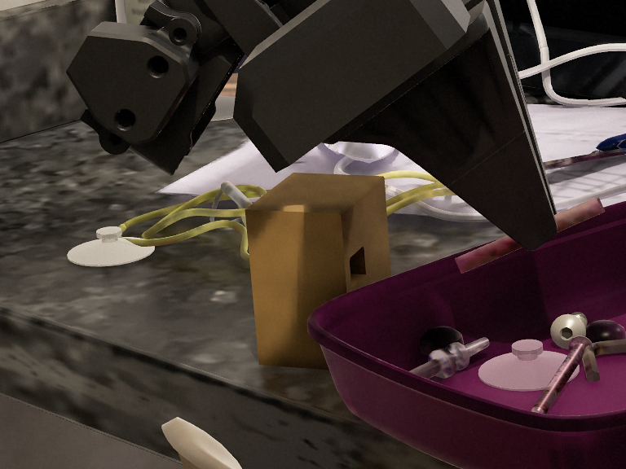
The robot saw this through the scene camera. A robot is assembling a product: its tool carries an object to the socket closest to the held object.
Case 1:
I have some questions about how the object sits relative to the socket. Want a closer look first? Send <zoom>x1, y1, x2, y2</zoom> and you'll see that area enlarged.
<zoom>300, 140, 550, 390</zoom>
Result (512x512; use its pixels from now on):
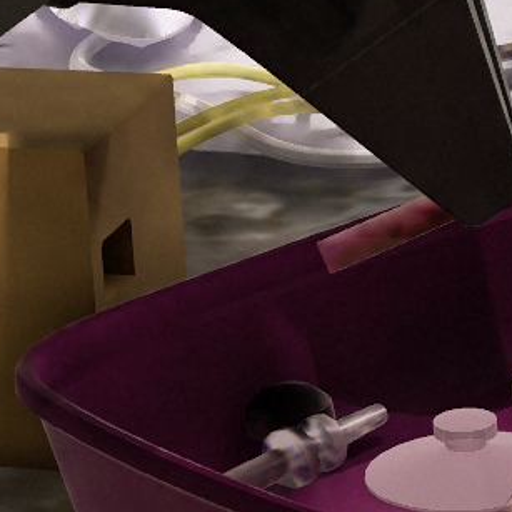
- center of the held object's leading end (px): (327, 257)
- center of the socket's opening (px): (118, 259)
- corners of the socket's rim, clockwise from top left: (100, 242), (130, 215), (135, 275), (105, 303)
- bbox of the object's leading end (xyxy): [316, 240, 338, 274]
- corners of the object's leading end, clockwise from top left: (316, 242), (324, 240), (338, 271), (329, 274)
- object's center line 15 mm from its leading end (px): (420, 216)
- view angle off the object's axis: 81 degrees
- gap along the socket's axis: 32.9 mm
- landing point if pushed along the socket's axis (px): (118, 245)
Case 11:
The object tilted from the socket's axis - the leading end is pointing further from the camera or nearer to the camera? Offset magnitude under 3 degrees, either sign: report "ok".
nearer
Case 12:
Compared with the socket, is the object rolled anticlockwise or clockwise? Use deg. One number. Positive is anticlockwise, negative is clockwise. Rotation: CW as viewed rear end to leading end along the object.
-14
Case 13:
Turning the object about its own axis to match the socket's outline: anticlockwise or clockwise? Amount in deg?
anticlockwise, 14 degrees
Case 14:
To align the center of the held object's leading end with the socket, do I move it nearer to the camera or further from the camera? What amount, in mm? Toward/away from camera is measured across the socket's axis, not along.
further, 0.2 mm
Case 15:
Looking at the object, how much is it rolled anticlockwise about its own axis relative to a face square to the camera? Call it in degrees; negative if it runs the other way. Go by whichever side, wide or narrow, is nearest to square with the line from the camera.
-1
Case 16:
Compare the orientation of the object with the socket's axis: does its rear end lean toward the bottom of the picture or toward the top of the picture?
up
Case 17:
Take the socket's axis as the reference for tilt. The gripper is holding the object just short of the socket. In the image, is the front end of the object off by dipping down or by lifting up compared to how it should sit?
down
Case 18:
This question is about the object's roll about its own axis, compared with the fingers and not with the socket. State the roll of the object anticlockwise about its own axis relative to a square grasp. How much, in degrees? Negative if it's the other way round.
-14
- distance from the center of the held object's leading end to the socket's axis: 2.1 mm
